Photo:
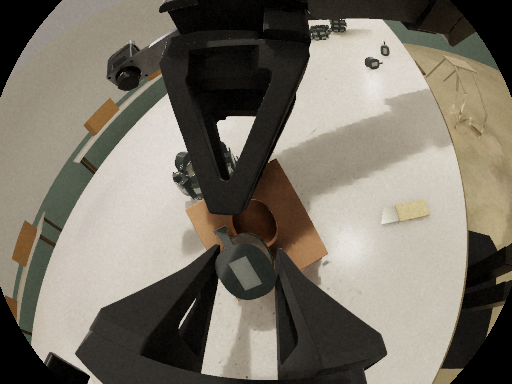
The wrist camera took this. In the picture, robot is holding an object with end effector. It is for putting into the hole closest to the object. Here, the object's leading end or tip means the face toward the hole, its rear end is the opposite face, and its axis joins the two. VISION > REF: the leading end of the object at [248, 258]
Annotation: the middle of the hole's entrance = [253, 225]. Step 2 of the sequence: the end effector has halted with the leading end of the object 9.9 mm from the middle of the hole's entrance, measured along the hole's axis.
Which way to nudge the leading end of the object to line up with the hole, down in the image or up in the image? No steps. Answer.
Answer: up

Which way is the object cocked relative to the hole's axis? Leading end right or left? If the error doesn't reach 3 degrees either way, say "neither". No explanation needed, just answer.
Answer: neither

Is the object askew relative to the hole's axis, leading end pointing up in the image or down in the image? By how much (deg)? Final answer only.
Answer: up, 7 degrees

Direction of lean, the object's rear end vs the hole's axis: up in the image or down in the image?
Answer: down

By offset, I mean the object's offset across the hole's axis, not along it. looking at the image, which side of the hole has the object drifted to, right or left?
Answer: left

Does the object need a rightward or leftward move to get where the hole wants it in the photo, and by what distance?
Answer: Rightward, 3 mm

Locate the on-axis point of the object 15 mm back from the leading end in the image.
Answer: [246, 269]

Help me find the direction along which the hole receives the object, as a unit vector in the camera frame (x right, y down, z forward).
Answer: [0.02, 0.07, 1.00]

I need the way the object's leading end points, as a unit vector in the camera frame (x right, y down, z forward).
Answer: [0.03, -0.06, 1.00]

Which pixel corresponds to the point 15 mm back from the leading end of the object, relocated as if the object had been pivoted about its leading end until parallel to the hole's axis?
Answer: [246, 266]

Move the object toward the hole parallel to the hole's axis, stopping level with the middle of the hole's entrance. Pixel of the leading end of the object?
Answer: [249, 254]
